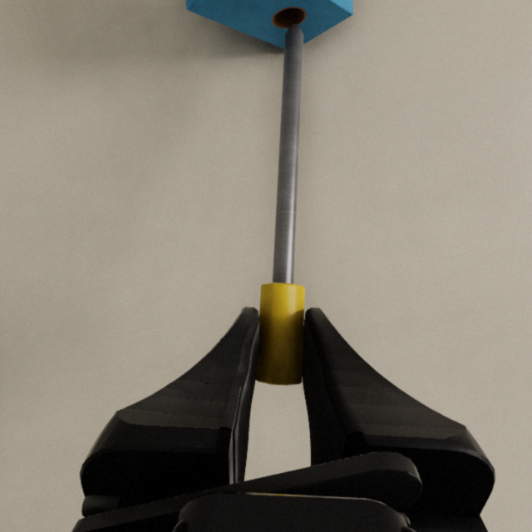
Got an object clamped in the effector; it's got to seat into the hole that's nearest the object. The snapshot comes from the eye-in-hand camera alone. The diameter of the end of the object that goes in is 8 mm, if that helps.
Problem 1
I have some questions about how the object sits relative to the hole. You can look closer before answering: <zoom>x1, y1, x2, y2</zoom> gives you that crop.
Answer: <zoom>230, 0, 380, 150</zoom>
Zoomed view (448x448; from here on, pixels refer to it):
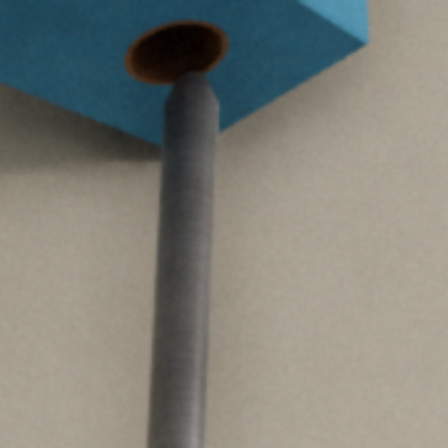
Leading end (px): [192, 85]
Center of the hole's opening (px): [176, 54]
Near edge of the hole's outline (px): [173, 25]
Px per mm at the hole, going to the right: 7.0
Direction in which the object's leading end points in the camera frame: [0.05, -0.98, 0.19]
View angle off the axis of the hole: 62°
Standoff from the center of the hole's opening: 4.4 mm
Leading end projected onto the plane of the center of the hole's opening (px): [189, 52]
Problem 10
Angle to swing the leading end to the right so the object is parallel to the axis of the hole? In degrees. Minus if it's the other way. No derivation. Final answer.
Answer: -7
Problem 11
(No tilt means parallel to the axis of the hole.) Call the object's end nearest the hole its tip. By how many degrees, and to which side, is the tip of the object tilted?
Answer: 7° to the right
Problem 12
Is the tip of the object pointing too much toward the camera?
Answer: No
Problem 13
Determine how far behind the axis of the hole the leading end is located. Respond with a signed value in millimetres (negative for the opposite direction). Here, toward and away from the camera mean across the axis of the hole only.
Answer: 0.3
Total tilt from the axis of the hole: 21°
